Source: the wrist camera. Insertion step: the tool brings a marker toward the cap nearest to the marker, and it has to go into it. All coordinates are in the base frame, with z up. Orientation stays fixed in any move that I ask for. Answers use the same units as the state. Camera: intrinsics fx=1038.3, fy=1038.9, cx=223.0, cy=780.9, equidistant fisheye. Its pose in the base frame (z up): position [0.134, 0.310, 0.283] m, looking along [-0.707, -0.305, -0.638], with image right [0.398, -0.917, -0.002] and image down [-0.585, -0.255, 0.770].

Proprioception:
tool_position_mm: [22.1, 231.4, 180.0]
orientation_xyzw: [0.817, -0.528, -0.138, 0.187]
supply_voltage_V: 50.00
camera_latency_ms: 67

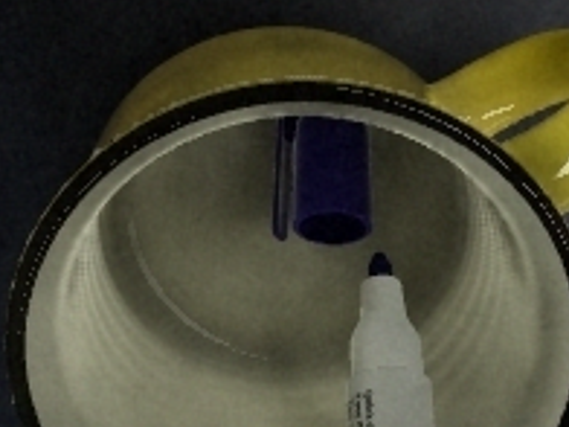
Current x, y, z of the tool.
[22.1, 231.4, 180.0]
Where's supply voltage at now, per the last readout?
50.00 V
